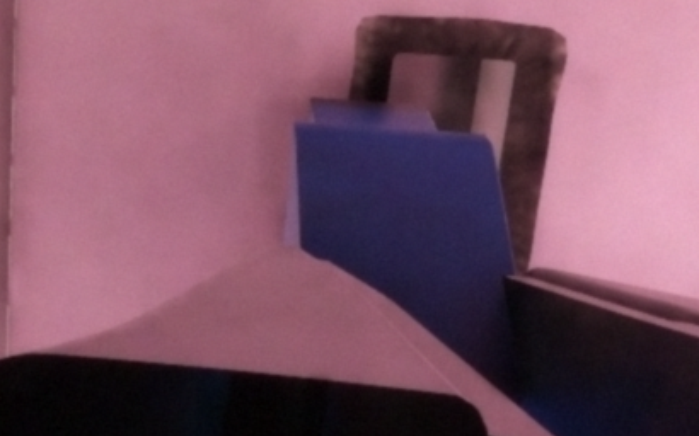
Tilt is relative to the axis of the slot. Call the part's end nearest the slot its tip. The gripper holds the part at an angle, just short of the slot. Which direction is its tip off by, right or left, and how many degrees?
Left, 2 degrees
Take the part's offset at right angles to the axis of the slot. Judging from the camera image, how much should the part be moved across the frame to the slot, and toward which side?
5.2 mm toward the right
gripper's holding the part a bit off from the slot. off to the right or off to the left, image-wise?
to the left
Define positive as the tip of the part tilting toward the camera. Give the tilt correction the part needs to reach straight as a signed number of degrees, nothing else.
7
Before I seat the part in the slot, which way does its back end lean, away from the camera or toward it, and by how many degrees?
Toward the camera, by 7 degrees.
